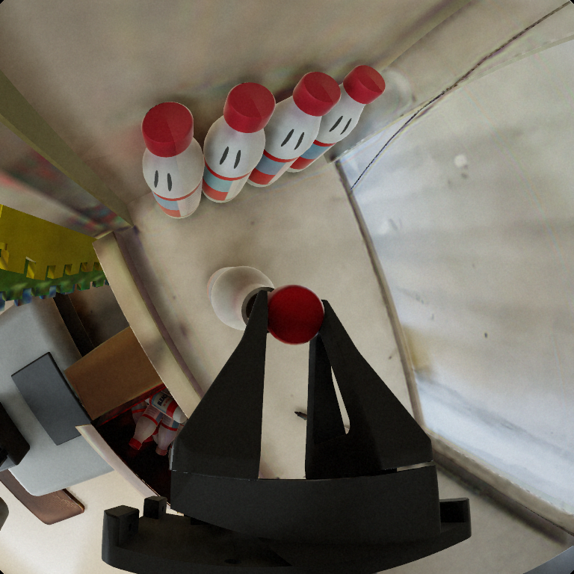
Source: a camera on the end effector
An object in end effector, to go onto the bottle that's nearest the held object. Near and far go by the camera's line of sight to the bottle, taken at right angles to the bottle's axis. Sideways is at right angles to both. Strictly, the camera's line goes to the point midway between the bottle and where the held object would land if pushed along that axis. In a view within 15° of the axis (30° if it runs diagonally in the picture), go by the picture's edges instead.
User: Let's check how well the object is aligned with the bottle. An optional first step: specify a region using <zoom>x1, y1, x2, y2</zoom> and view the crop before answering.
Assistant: <zoom>210, 250, 360, 400</zoom>
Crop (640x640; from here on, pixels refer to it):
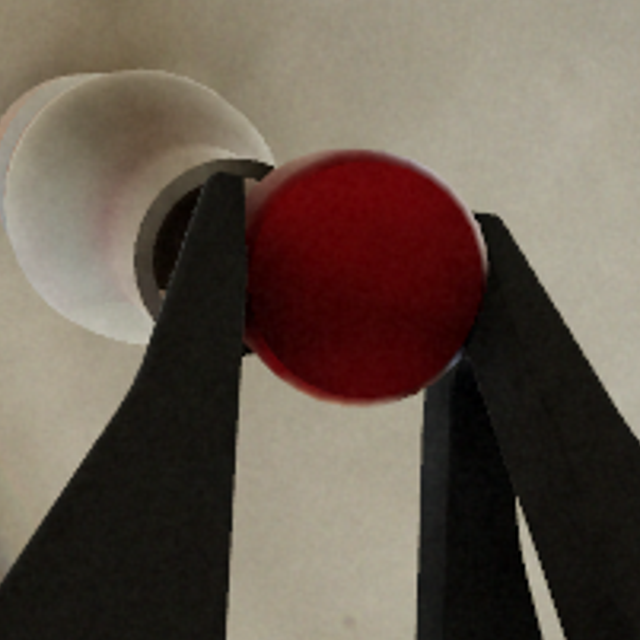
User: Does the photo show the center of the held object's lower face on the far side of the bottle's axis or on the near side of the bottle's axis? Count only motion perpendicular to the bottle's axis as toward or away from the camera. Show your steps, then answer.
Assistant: Leading end at (339, 269), bottle at (233, 258)
Gap along the axis ≈ 3.2 mm
Pushed straight on, it lands at (330, 264)
Its miss has a component of 88.8 px to the far side
Scale that way ≈ 8.95 px/mm
Offset = 88.8 / 8.95 = 9.9 mm
=> Far side
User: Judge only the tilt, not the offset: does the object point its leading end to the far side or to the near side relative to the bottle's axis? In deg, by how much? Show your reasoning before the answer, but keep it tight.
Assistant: Leading end at (339, 269)
10 mm back along its center line: (358, 277)
If it were straight, that would be at (374, 284)
The difference has a component of 16.5 px to the near side
At about 9.53 px/mm, that's 16.5 / 9.53 = 1.7 mm
Its tail end leans asin(1.7 / 10) = 10° that way, so its leading end points to the far side
=> 10° to the far side
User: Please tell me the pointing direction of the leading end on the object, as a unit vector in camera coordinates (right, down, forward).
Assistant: [-0.17, 0.01, 0.99]
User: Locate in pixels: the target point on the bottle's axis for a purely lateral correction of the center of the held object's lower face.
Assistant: (241, 263)
